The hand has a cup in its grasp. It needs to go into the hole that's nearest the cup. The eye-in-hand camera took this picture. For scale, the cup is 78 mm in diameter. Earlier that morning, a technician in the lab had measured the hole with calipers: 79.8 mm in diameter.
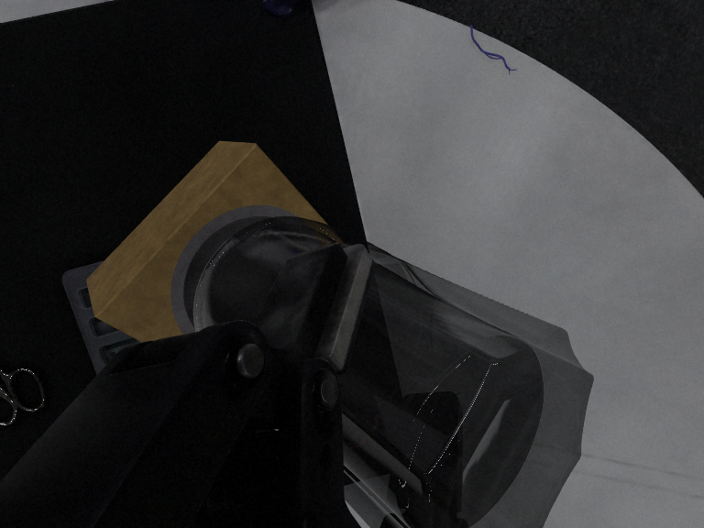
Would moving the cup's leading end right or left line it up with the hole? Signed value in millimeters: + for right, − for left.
8

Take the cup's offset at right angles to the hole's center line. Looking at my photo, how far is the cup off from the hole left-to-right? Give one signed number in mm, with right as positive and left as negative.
-8 mm

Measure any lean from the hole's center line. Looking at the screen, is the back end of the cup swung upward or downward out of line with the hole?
upward

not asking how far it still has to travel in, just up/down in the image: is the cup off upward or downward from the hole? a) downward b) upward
b

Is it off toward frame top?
Yes

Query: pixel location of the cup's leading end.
(282, 301)

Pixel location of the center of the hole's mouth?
(257, 285)

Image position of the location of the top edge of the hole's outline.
(251, 216)

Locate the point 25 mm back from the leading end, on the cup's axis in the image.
(308, 319)

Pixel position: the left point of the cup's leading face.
(193, 324)

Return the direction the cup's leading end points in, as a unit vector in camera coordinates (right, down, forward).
[-0.56, -0.21, 0.80]

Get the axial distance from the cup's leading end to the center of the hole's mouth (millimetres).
49

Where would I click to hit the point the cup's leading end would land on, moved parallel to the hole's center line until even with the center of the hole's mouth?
(242, 271)

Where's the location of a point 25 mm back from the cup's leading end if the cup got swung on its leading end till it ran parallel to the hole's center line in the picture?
(310, 322)
